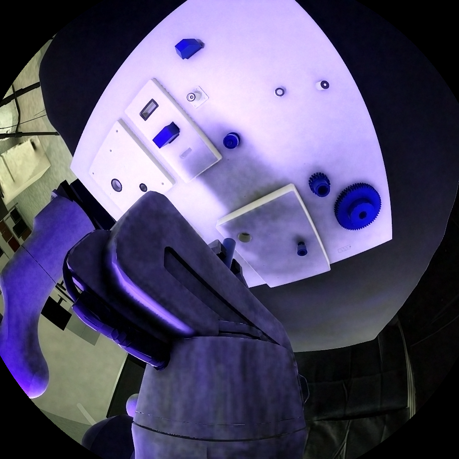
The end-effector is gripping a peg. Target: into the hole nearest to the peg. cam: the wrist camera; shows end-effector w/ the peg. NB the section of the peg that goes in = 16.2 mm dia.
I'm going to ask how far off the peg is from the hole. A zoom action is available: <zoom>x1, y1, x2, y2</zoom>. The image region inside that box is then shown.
<zoom>180, 200, 280, 300</zoom>
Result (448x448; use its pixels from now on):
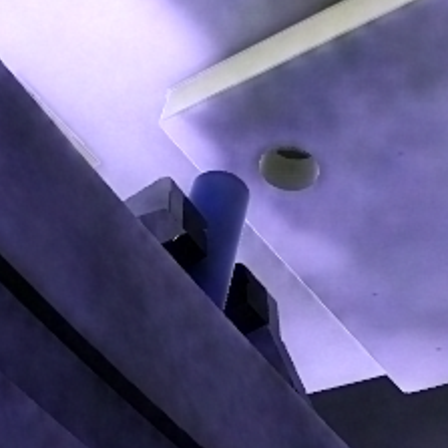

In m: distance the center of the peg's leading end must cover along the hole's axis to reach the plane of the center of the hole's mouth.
0.0167 m

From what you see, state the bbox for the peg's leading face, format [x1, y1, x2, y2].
[190, 169, 250, 216]

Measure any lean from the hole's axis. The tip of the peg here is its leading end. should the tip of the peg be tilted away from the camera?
no

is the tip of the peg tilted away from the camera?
yes

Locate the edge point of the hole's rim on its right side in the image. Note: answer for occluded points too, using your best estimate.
[318, 175]

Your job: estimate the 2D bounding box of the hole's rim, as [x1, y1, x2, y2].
[259, 146, 318, 190]

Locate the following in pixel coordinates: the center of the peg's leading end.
[220, 193]

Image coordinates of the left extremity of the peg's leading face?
[190, 186]

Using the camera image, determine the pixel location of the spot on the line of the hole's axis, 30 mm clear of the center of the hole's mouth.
[274, 248]

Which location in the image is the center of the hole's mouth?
[288, 169]

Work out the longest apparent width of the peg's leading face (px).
61 px

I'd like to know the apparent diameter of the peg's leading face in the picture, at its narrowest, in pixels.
46 px

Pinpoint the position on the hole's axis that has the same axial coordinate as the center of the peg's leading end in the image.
[281, 211]

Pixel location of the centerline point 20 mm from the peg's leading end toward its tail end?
[205, 243]

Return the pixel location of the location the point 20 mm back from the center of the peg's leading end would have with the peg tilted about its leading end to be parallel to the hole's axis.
[205, 249]

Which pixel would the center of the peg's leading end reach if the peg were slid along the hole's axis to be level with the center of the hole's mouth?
[231, 152]

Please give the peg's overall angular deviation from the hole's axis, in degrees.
6°
